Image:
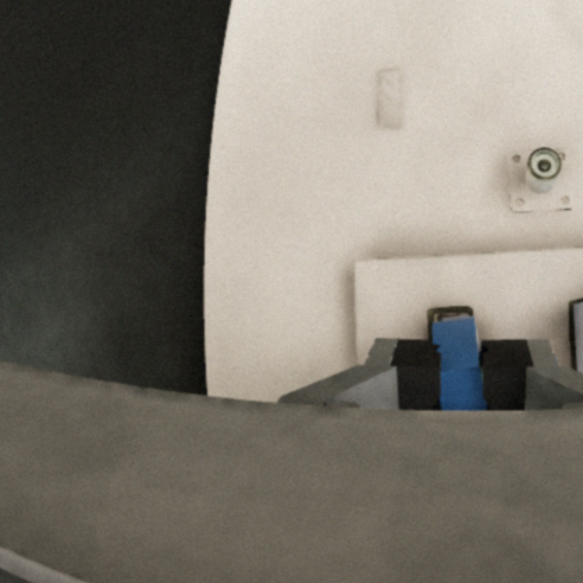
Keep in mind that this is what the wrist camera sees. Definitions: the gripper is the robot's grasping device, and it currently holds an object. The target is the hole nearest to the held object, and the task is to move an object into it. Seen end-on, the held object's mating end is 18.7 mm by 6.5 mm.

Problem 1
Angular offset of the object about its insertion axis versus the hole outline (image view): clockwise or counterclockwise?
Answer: counterclockwise

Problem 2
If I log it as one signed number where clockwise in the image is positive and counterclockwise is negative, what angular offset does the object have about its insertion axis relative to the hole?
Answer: -6°

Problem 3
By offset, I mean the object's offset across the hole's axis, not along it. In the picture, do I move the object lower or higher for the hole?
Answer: Move it lower in the picture.

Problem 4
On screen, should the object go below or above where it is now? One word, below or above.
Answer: below

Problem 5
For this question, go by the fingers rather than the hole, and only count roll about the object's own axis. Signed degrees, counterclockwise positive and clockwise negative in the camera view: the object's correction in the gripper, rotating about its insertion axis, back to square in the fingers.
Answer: -10°

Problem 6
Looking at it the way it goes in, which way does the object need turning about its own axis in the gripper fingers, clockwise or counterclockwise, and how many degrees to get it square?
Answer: 10° clockwise

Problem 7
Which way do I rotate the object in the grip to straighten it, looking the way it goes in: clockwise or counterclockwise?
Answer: clockwise

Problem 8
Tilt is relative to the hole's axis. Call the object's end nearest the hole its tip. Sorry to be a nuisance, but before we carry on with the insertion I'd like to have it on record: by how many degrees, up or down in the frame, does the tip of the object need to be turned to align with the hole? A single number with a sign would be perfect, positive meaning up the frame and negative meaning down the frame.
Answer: -14°

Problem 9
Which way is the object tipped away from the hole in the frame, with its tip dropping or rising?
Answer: rising

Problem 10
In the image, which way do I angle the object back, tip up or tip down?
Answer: Tip down

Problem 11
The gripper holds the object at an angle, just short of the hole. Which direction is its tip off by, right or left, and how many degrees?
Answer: Left, 4 degrees

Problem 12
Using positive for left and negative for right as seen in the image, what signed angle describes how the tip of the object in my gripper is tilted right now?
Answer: 4°

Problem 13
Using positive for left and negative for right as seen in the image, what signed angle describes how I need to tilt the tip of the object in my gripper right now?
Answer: -4°

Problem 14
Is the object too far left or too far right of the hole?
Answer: right
